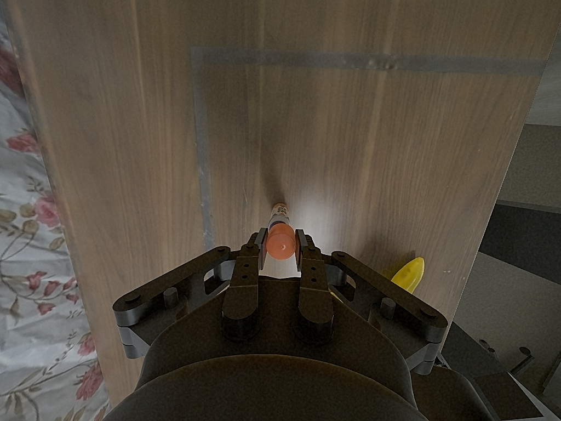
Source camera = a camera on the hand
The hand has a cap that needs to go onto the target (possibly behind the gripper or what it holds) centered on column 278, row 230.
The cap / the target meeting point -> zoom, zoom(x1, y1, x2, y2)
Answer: zoom(230, 180, 330, 280)
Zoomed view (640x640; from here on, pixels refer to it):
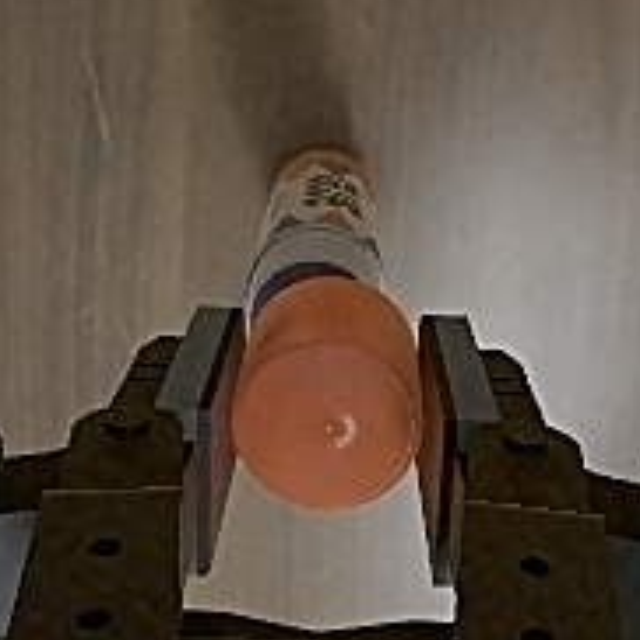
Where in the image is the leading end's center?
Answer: (331, 358)
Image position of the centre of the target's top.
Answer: (313, 323)
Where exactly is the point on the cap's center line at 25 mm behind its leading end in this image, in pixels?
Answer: (326, 428)
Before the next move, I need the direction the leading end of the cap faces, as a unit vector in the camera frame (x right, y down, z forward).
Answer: [0.03, -0.23, 0.97]
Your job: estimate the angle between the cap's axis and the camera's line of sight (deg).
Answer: 22°
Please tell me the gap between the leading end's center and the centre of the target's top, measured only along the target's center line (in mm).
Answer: 21 mm
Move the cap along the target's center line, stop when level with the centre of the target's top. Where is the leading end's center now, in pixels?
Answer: (332, 313)
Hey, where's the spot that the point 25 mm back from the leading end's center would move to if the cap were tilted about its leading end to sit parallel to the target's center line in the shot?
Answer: (329, 428)
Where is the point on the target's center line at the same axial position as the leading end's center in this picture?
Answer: (309, 368)
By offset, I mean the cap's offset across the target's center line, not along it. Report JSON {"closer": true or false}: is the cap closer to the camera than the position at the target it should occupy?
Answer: {"closer": true}
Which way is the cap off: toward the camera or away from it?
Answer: Toward the camera, 2 mm.
